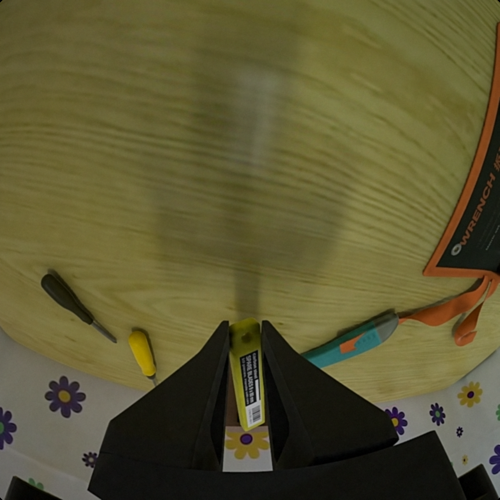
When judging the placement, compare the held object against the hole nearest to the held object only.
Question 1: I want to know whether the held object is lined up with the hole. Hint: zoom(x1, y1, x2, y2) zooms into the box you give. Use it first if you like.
zoom(210, 390, 310, 490)
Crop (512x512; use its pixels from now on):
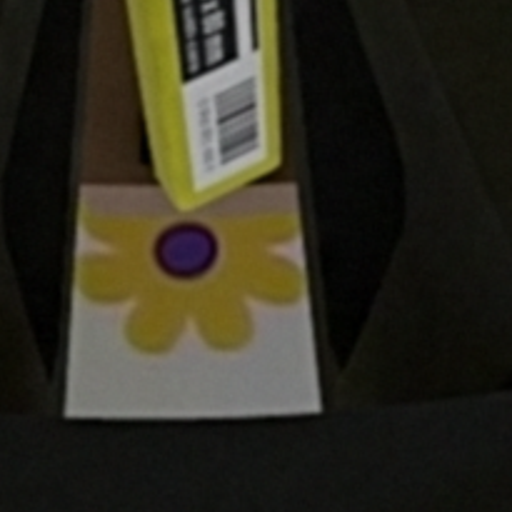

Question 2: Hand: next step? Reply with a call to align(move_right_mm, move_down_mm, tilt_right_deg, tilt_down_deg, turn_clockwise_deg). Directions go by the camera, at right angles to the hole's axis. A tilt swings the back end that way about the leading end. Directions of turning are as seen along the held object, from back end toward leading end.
align(-4.0, -6.7, 1, 13, 29)

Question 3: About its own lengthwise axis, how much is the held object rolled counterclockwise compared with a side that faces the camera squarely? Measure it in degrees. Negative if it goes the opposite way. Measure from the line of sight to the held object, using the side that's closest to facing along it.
25

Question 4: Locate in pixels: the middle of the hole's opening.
x=192, y=137

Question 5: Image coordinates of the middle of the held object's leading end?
x=218, y=171

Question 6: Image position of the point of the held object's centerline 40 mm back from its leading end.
x=205, y=36

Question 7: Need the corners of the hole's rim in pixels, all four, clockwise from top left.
x=133, y=109, x=251, y=108, x=253, y=163, x=132, y=164

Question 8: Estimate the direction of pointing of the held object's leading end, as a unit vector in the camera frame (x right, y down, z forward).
[0.05, 0.92, 0.39]

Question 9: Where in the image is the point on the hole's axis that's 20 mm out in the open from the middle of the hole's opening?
x=186, y=103

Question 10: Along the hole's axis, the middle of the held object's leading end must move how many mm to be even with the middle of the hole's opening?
Hard to tell when looking along the axis: about 0 to 18 mm. A side view would help.

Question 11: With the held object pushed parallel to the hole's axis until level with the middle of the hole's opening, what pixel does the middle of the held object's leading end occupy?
x=219, y=177
